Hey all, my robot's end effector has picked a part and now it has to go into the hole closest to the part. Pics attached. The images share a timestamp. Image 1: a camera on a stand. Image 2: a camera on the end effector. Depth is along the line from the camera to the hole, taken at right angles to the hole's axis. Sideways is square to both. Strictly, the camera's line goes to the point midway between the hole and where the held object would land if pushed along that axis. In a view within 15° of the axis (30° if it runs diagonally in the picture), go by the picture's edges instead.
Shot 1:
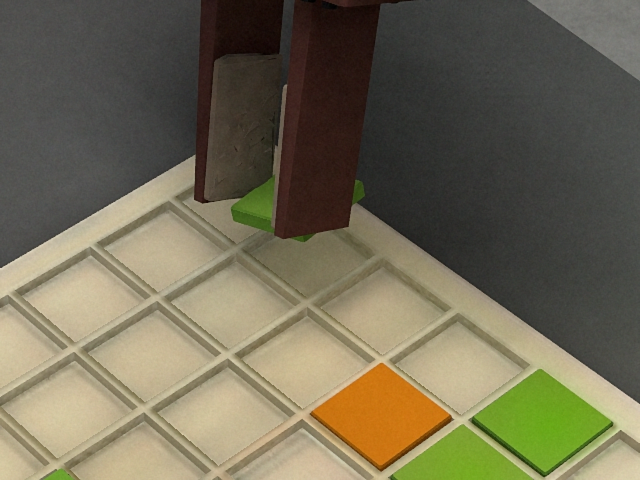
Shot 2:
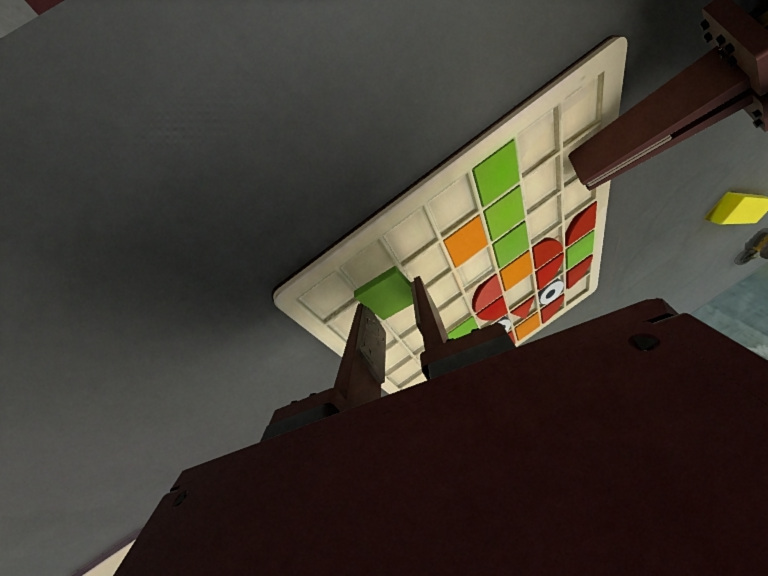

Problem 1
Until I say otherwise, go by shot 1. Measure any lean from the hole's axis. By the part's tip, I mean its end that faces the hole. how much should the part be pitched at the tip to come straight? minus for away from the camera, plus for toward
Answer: -12°
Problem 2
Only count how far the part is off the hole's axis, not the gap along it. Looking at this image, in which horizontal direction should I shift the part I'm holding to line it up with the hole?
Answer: To the right.
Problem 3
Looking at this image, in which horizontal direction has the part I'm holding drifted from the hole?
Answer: To the left.
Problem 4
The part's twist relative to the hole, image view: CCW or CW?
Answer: CCW
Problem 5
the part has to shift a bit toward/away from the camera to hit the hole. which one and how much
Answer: away, 3 mm
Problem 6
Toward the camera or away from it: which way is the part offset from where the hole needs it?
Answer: Toward
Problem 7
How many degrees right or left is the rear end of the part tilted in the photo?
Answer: 10° left.
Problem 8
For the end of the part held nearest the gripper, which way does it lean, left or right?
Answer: left
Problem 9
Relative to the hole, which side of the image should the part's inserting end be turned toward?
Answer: Left
